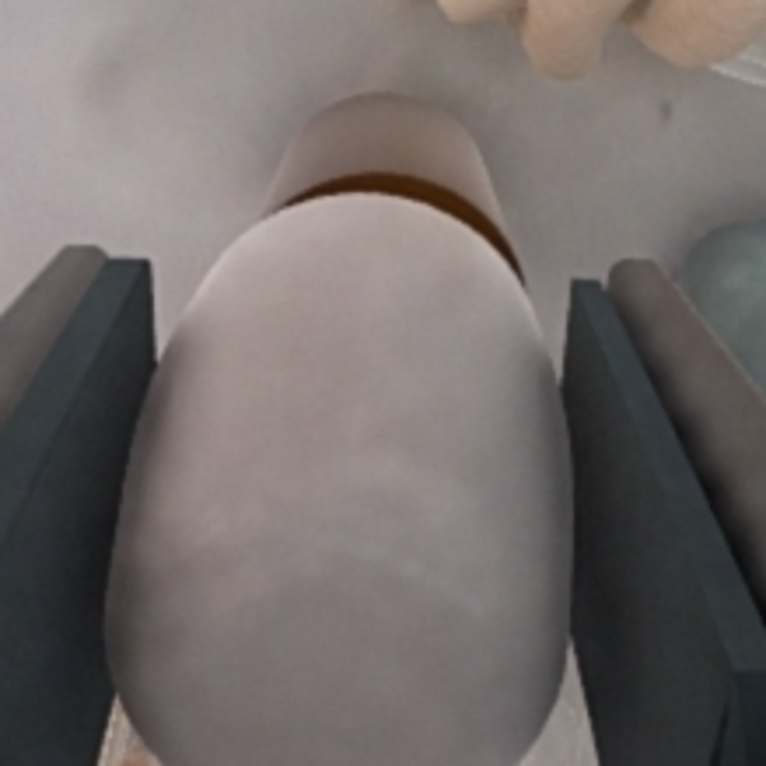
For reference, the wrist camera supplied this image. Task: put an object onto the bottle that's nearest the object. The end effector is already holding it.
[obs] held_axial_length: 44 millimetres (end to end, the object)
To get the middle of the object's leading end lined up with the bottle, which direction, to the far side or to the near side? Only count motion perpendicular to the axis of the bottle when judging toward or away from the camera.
Far side
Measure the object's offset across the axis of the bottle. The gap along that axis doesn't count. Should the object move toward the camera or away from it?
away
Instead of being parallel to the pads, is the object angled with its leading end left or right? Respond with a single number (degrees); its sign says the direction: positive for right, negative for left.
2
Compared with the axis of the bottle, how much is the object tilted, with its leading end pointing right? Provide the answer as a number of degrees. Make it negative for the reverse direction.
2
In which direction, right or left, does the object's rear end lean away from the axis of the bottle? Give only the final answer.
Left
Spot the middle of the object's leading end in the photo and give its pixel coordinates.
[362, 367]
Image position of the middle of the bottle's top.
[380, 329]
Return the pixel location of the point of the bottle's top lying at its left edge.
[235, 330]
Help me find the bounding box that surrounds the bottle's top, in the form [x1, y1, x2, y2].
[238, 187, 523, 459]
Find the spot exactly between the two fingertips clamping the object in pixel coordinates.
[355, 397]
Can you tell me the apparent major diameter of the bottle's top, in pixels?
289
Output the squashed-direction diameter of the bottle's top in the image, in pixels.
271
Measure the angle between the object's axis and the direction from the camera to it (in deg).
22
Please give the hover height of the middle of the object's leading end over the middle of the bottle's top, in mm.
23.6
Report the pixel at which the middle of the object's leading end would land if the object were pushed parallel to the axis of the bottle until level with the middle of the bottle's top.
[364, 278]
